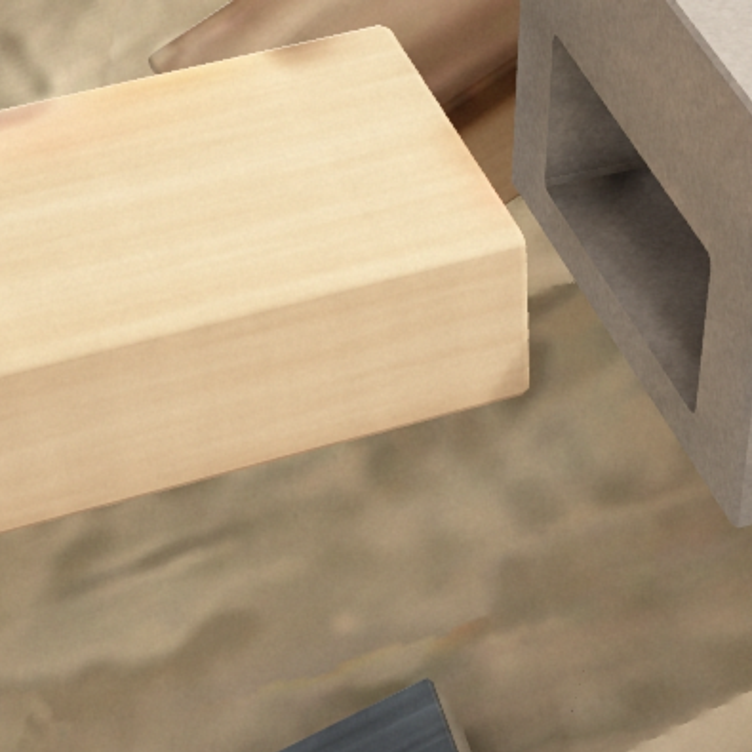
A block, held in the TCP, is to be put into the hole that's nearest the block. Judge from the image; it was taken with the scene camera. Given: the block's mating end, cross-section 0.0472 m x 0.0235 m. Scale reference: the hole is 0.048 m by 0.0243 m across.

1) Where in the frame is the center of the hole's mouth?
[622, 220]

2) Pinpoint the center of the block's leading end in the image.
[459, 203]

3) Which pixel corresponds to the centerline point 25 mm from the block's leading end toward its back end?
[257, 252]

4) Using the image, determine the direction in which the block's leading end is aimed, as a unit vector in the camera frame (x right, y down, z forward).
[0.91, -0.25, 0.32]

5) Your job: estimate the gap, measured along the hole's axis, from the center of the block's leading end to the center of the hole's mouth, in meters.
0.0197

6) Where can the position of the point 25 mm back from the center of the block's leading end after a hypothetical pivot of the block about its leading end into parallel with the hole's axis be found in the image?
[257, 243]

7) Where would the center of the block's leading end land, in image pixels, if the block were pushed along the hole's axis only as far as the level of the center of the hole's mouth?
[611, 173]

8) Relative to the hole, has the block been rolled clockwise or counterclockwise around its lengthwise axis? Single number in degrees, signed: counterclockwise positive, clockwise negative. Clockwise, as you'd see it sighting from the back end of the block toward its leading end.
1.5

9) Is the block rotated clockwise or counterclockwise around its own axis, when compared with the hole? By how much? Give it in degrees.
1.5 degrees counterclockwise

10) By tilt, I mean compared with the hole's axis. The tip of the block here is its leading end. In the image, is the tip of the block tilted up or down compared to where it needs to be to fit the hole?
up

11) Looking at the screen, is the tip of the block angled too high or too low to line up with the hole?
Too high

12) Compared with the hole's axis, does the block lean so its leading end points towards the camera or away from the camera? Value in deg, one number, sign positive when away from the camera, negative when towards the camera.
-2.2

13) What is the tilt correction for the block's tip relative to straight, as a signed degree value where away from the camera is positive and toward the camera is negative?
+2.2°
